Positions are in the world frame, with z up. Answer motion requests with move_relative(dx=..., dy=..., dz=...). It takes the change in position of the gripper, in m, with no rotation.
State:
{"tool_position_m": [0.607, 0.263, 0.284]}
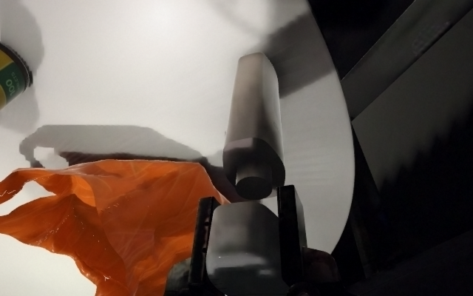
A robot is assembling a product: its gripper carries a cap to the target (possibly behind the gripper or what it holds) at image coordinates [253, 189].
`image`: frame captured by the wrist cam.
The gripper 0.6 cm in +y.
move_relative(dx=0.000, dy=0.006, dz=0.000)
